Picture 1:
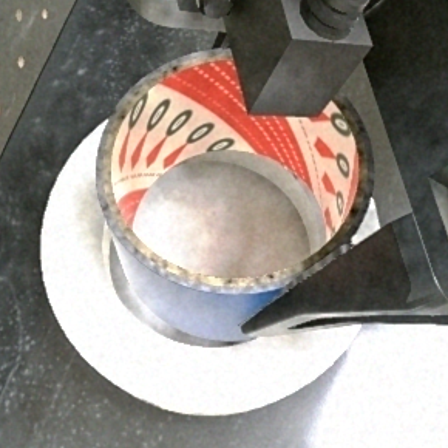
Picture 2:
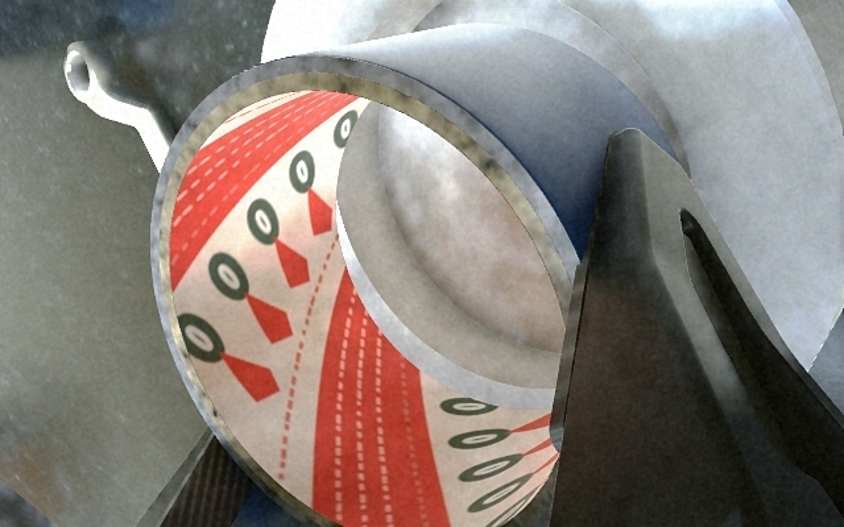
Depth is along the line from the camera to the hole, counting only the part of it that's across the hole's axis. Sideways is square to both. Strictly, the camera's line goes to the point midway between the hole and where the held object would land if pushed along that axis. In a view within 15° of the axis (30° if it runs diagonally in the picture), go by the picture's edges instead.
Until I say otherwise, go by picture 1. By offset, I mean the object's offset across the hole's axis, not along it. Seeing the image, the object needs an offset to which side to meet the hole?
The left

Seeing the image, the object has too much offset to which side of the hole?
The right

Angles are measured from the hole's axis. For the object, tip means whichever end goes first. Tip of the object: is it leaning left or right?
Right.

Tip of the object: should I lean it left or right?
Left.

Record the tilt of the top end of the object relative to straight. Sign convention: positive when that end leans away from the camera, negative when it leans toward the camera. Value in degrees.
6°

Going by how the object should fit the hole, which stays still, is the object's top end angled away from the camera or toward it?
The top end is angled 6 degrees away from the camera.

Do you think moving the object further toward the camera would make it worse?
No

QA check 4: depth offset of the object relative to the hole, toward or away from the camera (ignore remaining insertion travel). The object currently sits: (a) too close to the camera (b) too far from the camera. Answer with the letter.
b

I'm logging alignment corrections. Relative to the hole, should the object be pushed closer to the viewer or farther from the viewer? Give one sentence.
It should be pushed closer to the viewer.
